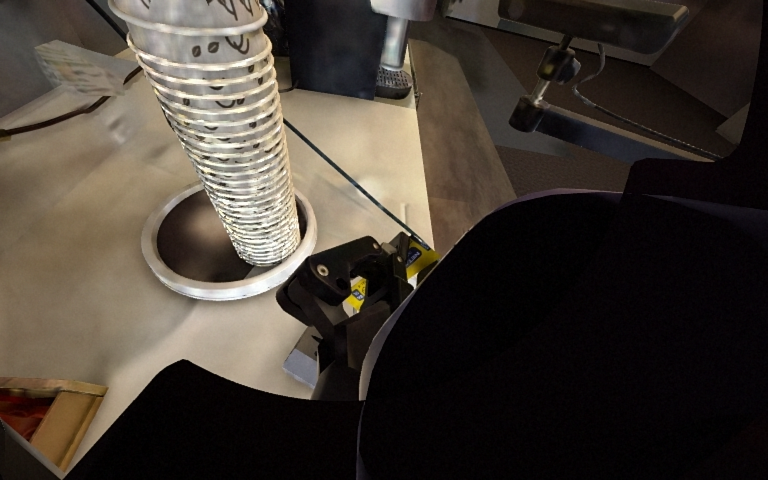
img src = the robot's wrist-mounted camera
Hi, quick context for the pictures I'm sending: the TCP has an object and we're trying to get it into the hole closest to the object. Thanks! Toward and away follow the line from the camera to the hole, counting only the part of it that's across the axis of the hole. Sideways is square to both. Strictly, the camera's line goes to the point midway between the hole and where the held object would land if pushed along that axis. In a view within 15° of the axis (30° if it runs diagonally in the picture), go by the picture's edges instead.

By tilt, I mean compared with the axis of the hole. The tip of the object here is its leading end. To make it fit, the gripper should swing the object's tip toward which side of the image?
Right
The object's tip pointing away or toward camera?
away
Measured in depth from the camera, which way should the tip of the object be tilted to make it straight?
Toward the camera
